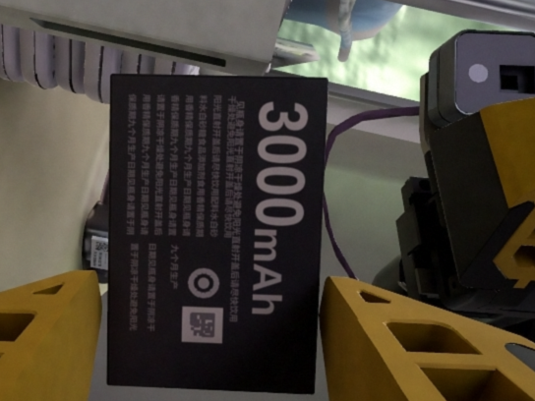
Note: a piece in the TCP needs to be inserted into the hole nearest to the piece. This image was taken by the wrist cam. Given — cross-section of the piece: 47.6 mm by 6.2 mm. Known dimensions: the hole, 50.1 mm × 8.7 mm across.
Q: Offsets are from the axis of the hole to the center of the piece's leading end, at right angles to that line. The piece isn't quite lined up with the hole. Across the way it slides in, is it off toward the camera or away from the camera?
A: toward
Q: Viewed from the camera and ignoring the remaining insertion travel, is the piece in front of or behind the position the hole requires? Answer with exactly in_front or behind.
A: in_front
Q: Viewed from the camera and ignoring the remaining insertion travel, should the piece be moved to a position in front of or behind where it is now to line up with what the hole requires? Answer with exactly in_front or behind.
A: behind
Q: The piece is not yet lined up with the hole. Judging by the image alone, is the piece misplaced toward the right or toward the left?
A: Toward the right
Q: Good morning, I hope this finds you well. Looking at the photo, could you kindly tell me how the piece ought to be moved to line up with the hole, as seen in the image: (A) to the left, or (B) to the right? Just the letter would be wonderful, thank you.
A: A
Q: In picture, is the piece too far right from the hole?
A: Yes
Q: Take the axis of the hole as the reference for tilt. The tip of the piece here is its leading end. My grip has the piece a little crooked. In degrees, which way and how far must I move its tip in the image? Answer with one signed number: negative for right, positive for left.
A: -11°
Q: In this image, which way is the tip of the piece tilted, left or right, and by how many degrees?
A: Left, 11 degrees
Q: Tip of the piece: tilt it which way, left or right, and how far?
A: 11° to the right
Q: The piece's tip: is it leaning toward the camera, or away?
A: away
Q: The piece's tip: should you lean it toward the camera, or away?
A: toward
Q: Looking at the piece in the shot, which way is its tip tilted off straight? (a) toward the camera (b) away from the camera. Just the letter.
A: b
